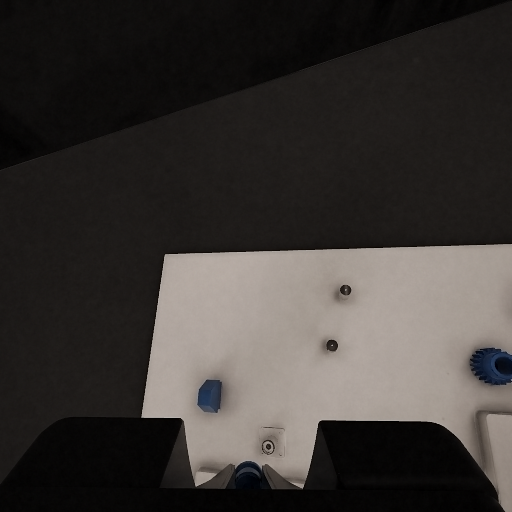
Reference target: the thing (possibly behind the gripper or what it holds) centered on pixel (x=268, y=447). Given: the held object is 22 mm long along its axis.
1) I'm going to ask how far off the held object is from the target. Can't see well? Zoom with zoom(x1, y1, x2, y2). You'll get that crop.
zoom(200, 412, 300, 512)
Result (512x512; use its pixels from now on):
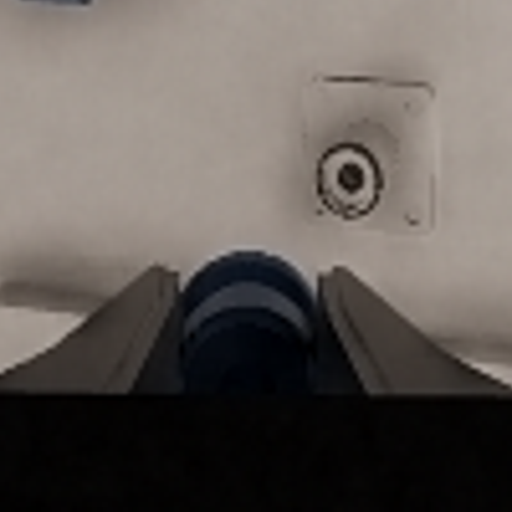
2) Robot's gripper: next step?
Tilt the held object's rear end 12° left, pivoting on its leading end. Move the held object 1.7 mm left. Then guide it straight on.
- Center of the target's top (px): (348, 181)
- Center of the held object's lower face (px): (247, 342)
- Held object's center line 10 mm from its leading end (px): (246, 380)
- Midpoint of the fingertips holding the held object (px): (240, 314)
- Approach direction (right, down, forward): [0.20, 0.33, 0.92]
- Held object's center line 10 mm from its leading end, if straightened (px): (220, 379)
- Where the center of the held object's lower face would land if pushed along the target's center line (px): (362, 184)
